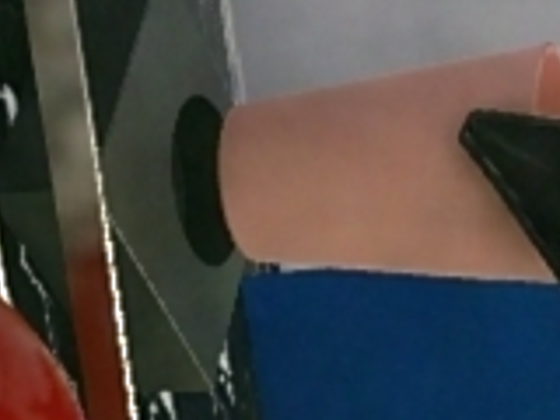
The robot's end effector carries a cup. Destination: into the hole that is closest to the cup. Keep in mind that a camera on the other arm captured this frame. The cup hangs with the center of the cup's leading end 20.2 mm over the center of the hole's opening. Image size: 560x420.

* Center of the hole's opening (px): [207, 182]
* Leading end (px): [247, 183]
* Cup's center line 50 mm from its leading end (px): [365, 177]
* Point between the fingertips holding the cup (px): [490, 107]
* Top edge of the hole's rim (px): [197, 94]
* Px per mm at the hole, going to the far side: 1.0
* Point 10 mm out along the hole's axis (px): [230, 181]
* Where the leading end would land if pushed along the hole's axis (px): [201, 186]
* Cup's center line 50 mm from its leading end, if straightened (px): [364, 176]
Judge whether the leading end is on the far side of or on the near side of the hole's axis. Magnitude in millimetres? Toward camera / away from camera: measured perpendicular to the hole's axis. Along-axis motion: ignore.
Can't tell exactly from this view: somewhere between 18 mm to the near side and 3 mm to the near side. I'd look again from closer, or from another side.
